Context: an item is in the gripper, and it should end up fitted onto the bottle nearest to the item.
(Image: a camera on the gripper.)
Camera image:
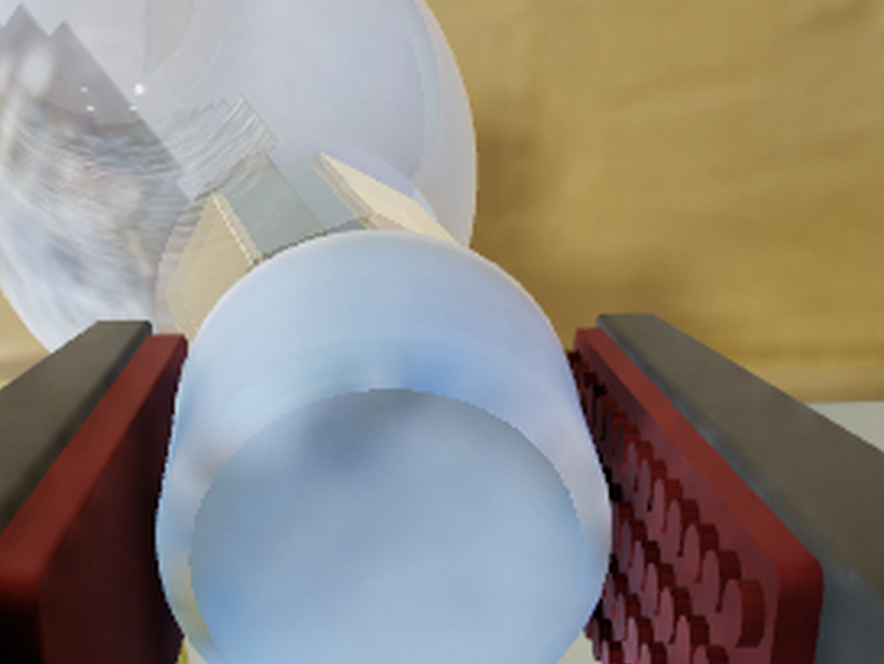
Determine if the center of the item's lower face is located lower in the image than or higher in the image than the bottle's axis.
lower
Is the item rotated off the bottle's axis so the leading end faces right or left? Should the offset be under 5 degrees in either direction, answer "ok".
right
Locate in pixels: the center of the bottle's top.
(356, 373)
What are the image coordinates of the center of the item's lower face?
(375, 421)
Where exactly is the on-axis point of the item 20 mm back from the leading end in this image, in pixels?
(384, 550)
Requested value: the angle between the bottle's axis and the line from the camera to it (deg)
27 degrees
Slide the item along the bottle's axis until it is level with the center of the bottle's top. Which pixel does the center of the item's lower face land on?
(358, 393)
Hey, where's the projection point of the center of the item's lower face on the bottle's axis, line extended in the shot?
(373, 400)
